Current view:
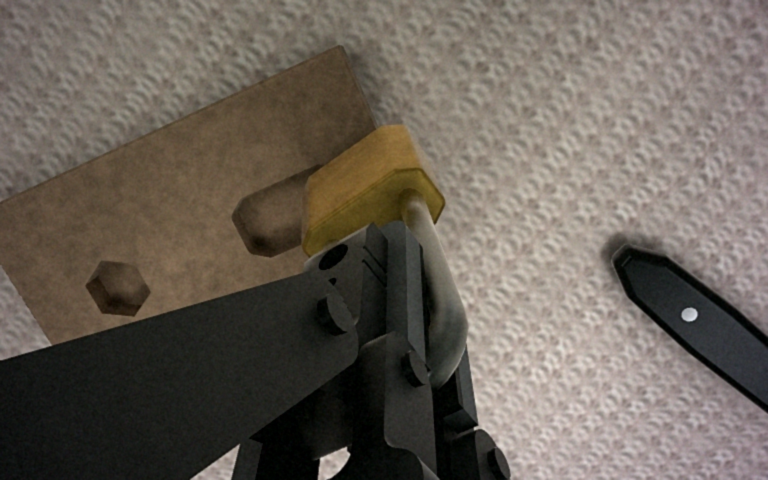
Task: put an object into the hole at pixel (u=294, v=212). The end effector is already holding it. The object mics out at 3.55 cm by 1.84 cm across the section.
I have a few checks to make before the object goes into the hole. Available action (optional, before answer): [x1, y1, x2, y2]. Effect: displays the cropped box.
[160, 0, 570, 410]
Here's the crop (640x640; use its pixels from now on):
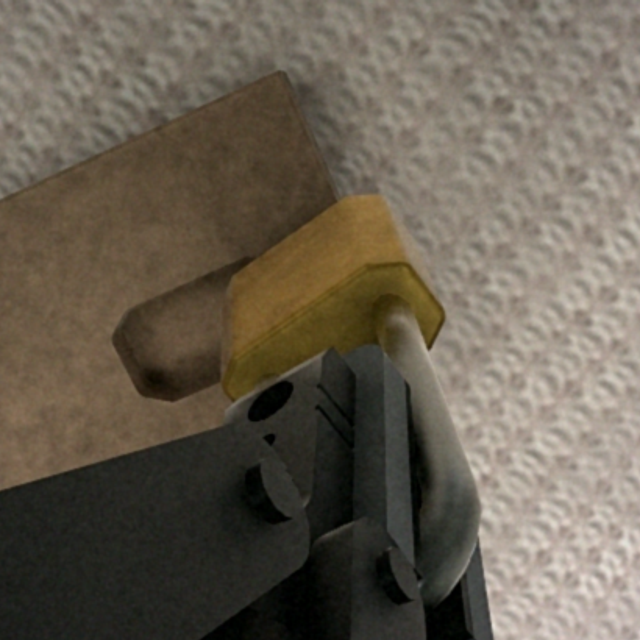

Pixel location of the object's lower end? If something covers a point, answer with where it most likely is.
(317, 272)

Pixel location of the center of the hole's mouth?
(209, 330)

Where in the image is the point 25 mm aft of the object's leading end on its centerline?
(329, 335)

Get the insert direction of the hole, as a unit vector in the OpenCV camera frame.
[-0.01, -0.27, 0.96]

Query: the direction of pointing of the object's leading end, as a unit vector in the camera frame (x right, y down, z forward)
[-0.10, -0.49, 0.87]

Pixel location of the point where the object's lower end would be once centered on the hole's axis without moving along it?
(195, 355)

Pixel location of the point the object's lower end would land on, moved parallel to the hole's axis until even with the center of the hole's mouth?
(320, 255)

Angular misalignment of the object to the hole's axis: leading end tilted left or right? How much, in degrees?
left, 5°

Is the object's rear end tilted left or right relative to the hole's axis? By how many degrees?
right, 5°

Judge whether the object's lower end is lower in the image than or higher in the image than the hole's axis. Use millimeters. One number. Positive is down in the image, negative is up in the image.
-15

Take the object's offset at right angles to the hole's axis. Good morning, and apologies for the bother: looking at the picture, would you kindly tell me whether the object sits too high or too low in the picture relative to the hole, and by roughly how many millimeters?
Too high, by 15 mm

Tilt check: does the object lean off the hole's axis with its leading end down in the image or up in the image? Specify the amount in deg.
up, 13°

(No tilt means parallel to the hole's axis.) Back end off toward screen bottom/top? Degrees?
Toward screen bottom, 13°

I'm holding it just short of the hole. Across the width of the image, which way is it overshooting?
To the right.

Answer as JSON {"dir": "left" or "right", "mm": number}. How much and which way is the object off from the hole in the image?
{"dir": "right", "mm": 23}

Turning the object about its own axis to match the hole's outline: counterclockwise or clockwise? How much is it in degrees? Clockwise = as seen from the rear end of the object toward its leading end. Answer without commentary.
clockwise, 12°

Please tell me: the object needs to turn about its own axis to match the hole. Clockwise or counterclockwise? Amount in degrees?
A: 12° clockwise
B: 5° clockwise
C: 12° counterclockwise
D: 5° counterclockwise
A
